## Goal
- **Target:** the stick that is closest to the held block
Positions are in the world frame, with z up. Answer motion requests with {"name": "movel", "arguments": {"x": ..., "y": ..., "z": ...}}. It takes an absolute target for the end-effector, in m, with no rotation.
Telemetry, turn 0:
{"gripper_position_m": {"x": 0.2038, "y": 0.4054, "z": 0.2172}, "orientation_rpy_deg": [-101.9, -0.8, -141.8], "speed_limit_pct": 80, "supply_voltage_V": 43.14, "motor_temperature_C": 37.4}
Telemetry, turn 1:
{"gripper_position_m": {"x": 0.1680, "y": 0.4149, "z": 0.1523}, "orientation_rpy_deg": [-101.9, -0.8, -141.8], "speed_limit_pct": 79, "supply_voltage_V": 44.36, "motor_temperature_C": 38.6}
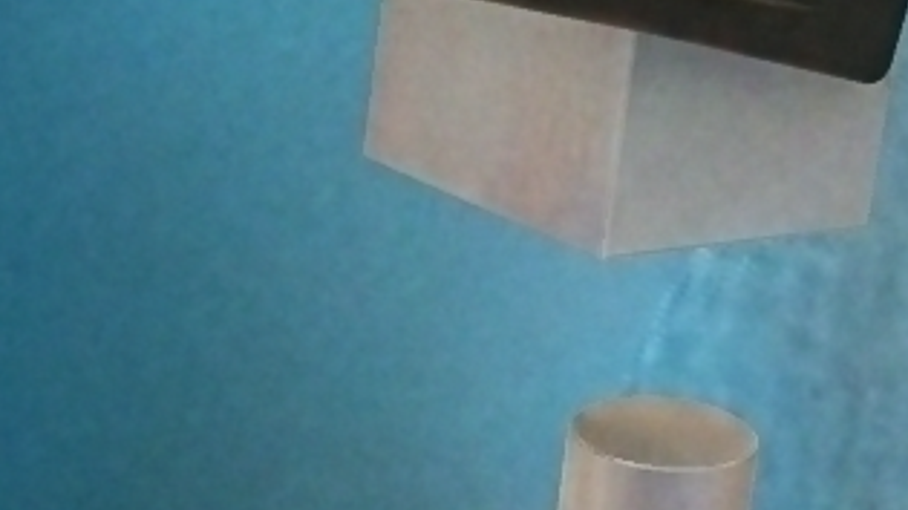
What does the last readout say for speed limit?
79%
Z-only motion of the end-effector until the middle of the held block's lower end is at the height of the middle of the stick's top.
{"name": "movel", "arguments": {"x": 0.1680, "y": 0.4149, "z": 0.1342}}
